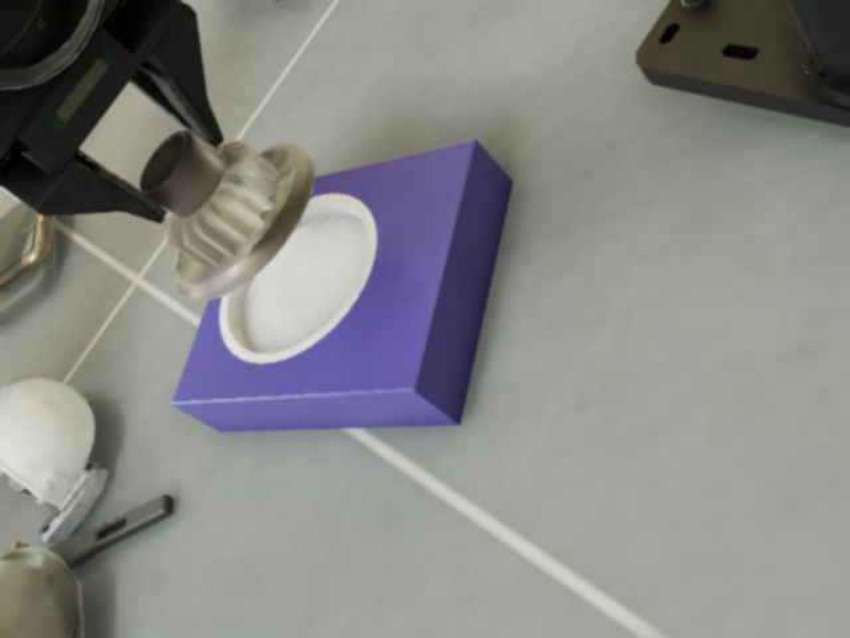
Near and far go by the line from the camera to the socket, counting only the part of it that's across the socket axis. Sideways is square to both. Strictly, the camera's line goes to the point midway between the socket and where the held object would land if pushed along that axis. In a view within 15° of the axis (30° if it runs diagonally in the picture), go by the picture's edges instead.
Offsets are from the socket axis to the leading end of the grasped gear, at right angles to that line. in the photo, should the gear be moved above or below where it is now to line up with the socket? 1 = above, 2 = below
2

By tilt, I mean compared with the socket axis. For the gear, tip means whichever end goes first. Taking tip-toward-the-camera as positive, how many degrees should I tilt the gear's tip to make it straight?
-8 degrees

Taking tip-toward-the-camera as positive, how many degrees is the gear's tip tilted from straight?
8 degrees

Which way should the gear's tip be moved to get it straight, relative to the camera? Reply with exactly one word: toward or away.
away

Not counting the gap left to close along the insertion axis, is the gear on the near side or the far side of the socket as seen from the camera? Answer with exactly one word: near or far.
near
